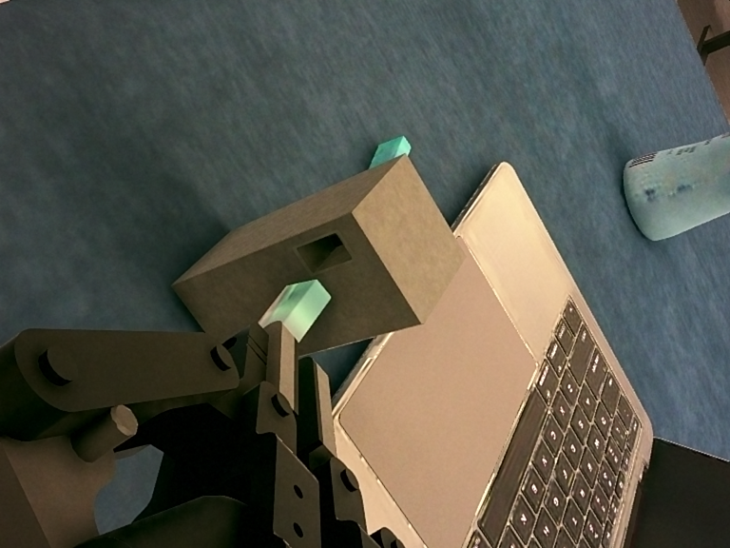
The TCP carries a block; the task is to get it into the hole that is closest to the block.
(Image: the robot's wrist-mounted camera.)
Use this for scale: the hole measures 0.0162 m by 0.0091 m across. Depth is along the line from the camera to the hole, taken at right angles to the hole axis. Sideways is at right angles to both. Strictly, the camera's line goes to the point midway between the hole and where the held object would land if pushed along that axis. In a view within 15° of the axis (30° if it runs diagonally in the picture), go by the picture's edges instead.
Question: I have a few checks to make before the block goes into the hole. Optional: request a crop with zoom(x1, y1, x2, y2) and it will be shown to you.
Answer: zoom(250, 190, 410, 350)
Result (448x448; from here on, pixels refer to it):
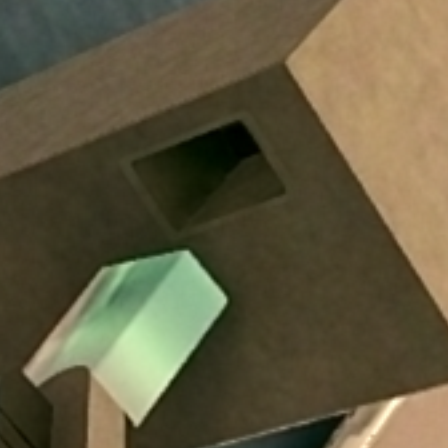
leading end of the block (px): (165,282)
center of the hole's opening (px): (207,177)
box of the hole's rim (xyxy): [128, 118, 289, 233]
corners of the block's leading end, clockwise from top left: (102,265), (187,247), (231,299), (144,315)
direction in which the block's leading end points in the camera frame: [0.48, -0.67, 0.56]
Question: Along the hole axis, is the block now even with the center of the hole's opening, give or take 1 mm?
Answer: no
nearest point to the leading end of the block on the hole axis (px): (181,206)
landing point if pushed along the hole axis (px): (191,252)
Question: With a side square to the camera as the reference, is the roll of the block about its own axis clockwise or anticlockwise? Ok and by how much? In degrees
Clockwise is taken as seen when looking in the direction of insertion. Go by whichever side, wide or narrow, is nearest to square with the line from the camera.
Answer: 25° clockwise
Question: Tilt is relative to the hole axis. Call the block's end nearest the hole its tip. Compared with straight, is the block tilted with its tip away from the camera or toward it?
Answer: It's tilted with its tip toward the camera.
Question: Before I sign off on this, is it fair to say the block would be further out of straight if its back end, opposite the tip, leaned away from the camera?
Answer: Yes
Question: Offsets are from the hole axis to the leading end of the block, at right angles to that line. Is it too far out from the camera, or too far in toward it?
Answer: Too far out from the camera, 10 mm.
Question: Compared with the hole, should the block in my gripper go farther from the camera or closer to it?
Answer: It should go closer to the camera.
